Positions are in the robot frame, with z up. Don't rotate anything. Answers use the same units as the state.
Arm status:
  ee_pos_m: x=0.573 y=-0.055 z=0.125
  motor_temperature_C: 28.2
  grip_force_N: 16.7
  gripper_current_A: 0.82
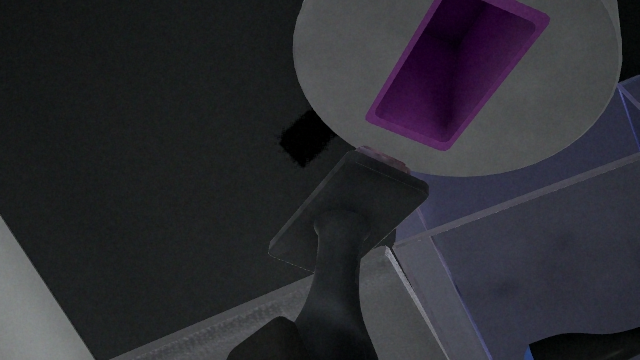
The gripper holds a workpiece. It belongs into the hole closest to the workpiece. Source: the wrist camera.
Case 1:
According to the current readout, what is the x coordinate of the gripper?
0.573 m
